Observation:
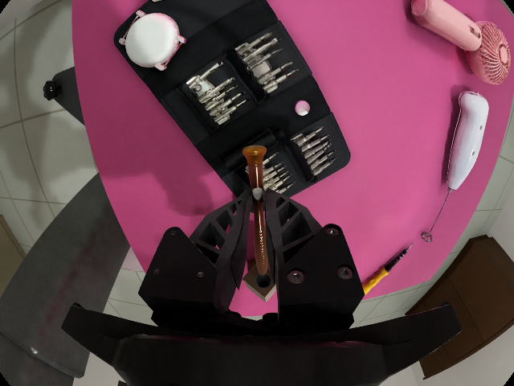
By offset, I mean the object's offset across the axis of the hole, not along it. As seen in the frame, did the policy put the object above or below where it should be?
Above
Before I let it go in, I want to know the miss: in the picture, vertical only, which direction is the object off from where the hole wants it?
Up
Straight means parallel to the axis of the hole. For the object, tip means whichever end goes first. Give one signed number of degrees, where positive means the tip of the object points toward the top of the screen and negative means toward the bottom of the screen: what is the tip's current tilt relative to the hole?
-34
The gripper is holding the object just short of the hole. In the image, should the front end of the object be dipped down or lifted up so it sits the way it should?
up
